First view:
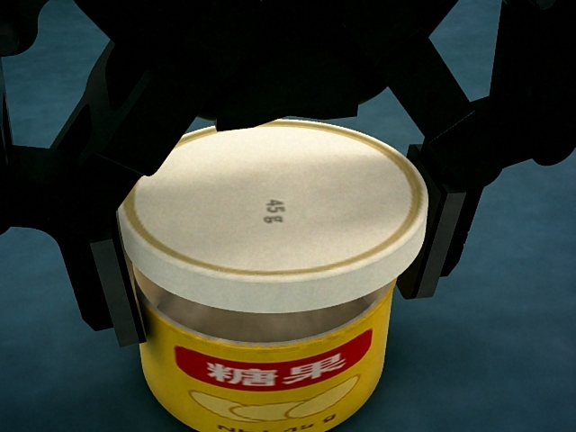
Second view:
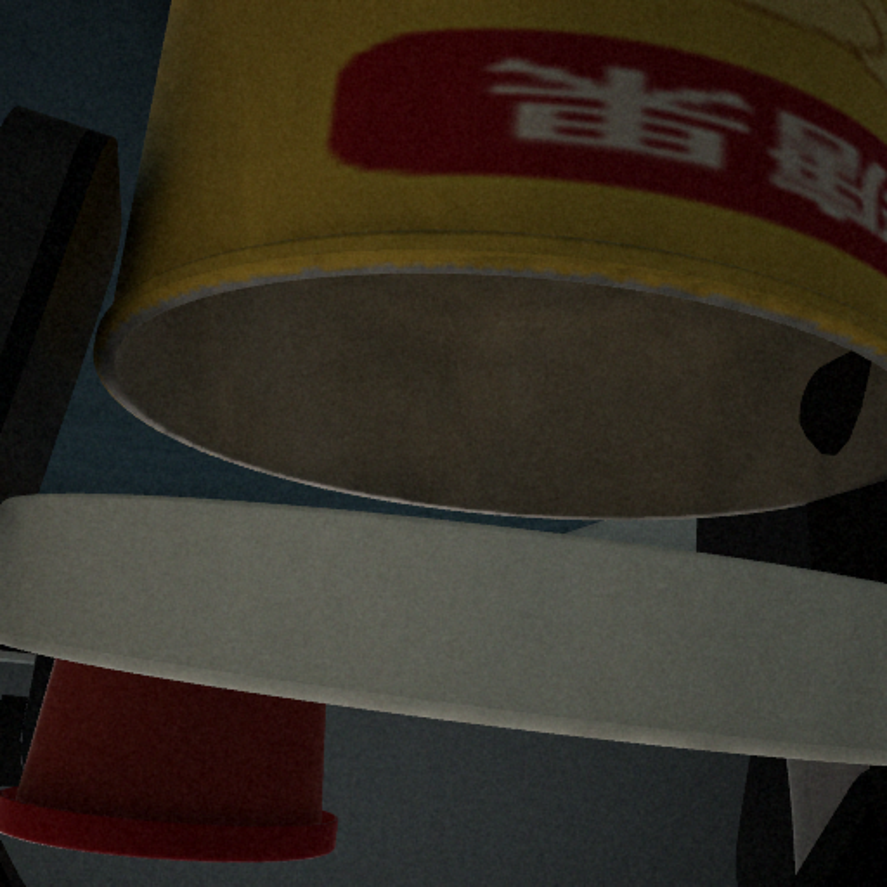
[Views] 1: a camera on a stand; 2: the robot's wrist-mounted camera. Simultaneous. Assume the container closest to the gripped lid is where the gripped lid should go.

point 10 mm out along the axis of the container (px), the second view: (496, 547)
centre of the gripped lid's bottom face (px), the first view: (273, 217)
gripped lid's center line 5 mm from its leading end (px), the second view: (484, 636)
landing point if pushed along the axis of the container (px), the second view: (503, 423)
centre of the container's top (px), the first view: (263, 247)
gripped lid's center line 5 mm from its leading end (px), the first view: (273, 200)
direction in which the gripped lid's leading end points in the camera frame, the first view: [0.00, 0.84, 0.54]
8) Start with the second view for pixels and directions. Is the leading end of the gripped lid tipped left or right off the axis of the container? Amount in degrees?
2° right
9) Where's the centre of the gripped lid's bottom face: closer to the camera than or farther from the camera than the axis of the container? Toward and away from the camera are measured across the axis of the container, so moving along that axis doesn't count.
closer
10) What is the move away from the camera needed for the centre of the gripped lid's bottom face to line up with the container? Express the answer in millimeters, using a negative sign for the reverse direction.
4.8
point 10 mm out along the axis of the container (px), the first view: (263, 217)
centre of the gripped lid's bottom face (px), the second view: (491, 574)
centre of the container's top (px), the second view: (506, 438)
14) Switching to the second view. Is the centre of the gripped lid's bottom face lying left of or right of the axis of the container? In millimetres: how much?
0.3 mm left
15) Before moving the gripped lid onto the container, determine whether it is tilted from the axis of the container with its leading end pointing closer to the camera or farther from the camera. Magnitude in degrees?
5° closer
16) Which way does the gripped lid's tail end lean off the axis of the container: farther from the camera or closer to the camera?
farther
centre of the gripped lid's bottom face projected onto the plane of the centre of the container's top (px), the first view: (273, 257)
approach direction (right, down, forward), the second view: [0.10, -0.96, 0.26]
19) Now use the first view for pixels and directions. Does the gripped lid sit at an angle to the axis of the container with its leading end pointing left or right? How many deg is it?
1° right
